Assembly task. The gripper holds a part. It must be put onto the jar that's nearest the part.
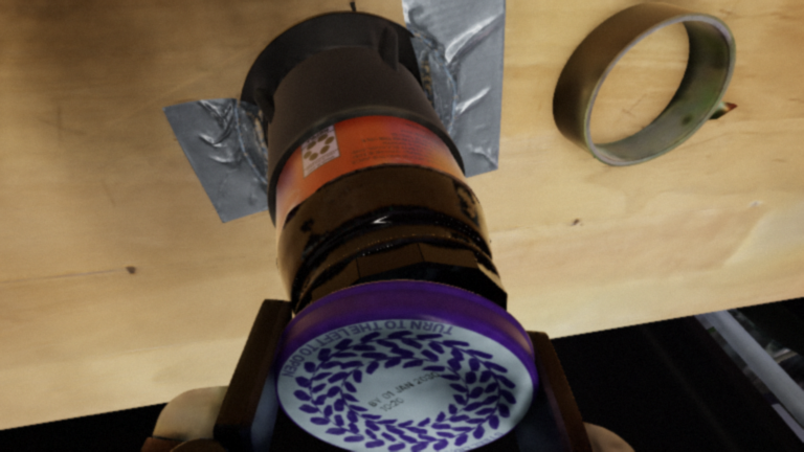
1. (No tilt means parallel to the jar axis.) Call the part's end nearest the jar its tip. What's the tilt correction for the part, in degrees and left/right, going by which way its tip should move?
13° left
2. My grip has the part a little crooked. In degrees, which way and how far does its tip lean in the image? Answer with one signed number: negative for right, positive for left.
-13°
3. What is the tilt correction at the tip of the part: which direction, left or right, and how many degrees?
Left, 13°
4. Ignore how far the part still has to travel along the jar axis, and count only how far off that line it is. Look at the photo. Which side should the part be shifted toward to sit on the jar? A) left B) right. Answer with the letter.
B
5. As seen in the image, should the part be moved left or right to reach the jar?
Right
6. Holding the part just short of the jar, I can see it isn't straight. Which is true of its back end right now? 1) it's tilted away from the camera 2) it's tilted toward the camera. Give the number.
2
